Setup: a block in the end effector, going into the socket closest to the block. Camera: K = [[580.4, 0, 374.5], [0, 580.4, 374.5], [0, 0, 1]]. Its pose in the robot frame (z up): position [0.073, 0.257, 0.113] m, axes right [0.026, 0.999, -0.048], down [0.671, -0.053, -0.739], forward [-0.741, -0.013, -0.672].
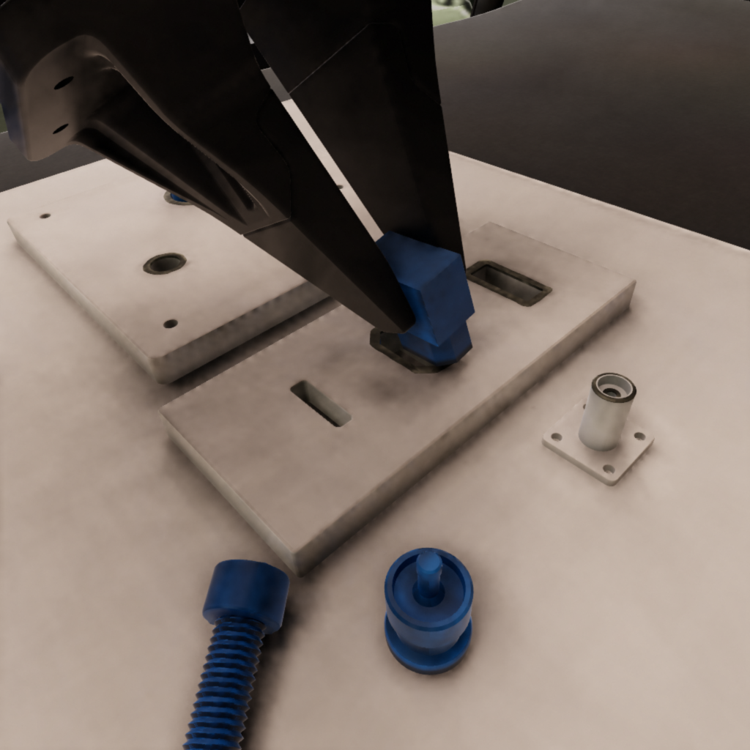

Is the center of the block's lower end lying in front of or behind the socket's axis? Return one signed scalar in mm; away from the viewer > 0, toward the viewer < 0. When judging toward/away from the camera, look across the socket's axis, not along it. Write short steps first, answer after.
Leading end at (432, 345), socket at (411, 345)
Gap along the axis ≈ 2.3 mm
Pushed straight in, it lands at (432, 353)
Its miss has a component of 7.9 px toward the viewer
Scale that way ≈ 2.68 px/mm
Offset = 7.9 / 2.68 = 2.9 mm
=> -2.9
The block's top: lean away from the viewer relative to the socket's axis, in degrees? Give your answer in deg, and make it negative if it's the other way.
-5
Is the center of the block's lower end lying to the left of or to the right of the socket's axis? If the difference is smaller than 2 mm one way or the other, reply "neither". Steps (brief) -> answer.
Leading end at (432, 345), socket at (411, 345)
Gap along the axis ≈ 2.3 mm
Pushed straight in, it lands at (432, 353)
Its miss has a component of 21.0 px to the right
Scale that way ≈ 4.2 px/mm
Offset = 21.0 / 4.2 = 5.0 mm
=> Right
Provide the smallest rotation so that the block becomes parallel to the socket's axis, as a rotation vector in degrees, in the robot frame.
[-15, -3, 0]
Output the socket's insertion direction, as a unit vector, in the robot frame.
[0.00, 0.00, -1.00]
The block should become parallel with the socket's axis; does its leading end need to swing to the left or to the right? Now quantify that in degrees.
Left, 14°
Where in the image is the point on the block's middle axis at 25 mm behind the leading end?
(404, 260)
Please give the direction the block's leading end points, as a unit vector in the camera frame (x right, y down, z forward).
[0.30, 0.66, 0.69]
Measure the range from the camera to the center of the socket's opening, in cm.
14.0 cm
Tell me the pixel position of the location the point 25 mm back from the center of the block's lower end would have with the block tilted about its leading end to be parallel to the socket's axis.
(434, 251)
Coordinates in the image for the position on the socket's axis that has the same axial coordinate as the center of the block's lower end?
(411, 337)
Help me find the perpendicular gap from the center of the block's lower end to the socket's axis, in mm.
5.8 mm
